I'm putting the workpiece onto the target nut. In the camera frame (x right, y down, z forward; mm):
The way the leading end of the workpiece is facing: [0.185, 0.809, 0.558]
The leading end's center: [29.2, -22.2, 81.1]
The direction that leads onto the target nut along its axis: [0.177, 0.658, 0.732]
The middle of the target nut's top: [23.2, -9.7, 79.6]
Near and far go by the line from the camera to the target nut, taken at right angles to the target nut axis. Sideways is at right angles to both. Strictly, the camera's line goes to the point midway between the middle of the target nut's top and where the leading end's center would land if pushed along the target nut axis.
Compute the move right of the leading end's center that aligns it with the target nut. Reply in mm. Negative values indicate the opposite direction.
-4.4
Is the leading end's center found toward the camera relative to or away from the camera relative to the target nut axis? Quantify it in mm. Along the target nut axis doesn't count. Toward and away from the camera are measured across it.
Away, 11.8 mm
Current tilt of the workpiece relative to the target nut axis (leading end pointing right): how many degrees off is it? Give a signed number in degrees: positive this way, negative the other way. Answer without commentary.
4.0
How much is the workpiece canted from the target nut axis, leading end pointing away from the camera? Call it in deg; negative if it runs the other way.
-12.6
